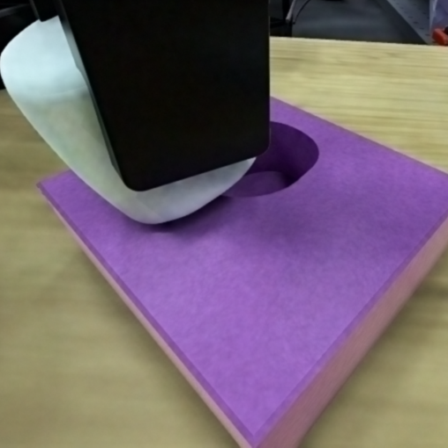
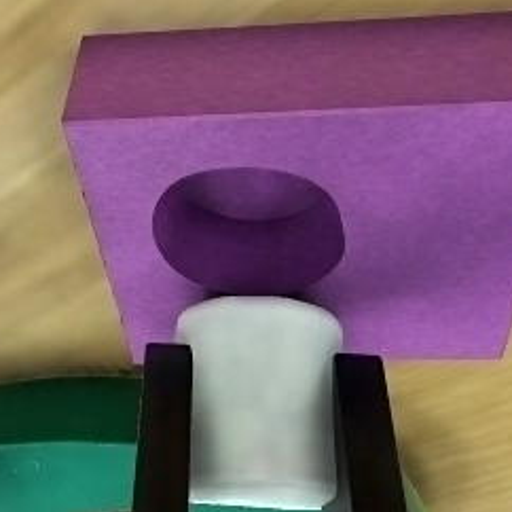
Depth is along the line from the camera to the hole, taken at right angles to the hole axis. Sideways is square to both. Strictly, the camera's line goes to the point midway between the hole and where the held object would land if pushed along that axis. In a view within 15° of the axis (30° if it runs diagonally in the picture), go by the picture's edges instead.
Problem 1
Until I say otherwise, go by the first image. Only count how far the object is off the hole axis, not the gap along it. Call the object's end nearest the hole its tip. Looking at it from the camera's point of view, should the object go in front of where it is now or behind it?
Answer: behind
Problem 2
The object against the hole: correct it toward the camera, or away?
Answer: away
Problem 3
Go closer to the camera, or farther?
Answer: Farther.
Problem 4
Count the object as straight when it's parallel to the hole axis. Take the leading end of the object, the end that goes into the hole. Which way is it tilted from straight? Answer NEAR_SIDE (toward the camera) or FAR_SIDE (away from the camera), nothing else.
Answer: FAR_SIDE
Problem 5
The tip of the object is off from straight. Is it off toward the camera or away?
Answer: away
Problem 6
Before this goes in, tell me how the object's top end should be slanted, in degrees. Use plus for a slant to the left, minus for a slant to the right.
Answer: -15°
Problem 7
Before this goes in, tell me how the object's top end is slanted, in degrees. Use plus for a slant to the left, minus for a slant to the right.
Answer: +15°
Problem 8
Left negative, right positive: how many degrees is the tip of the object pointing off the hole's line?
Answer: 15°
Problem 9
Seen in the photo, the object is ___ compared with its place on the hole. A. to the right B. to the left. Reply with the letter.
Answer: B
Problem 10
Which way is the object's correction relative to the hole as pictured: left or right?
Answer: Right
